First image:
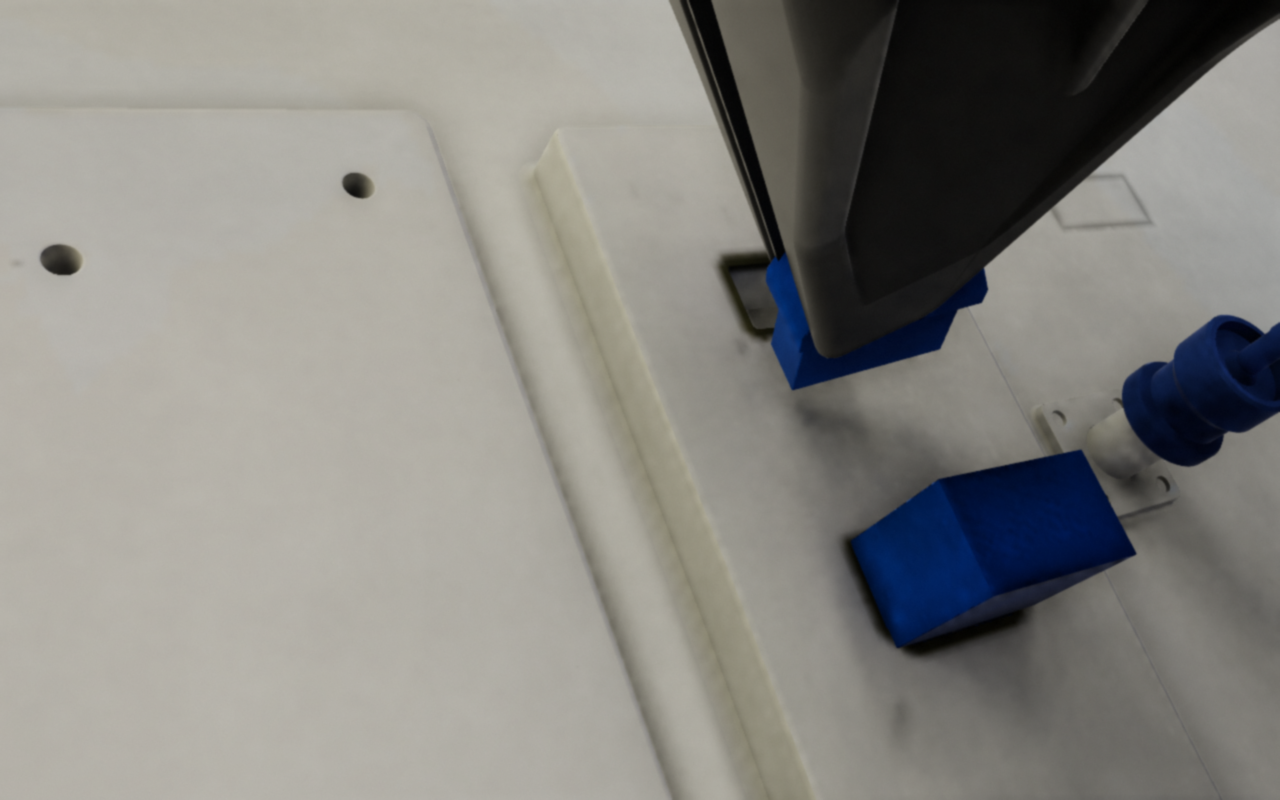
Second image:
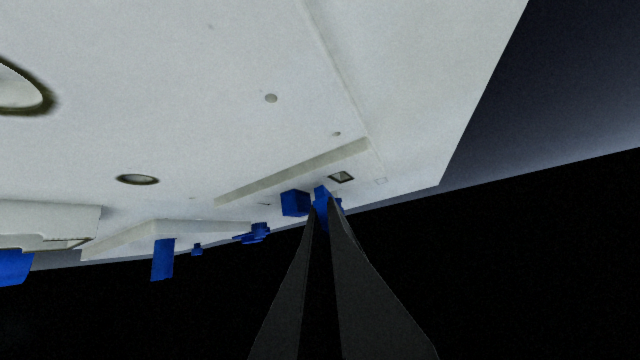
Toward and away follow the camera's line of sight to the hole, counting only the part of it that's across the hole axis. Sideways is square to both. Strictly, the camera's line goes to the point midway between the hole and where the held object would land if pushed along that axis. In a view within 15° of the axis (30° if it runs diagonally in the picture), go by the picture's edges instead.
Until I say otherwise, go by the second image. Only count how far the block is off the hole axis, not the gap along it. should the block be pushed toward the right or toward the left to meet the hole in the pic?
toward the right
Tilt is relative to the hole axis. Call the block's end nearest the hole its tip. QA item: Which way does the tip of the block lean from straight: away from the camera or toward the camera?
The tip leans 21.7° away from the camera.
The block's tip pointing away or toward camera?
away
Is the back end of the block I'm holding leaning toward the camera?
Yes.
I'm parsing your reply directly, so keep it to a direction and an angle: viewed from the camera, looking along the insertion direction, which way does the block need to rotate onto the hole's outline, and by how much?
counterclockwise 2.8°
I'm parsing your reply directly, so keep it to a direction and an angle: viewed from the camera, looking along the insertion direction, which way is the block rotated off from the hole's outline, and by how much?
clockwise 2.8°
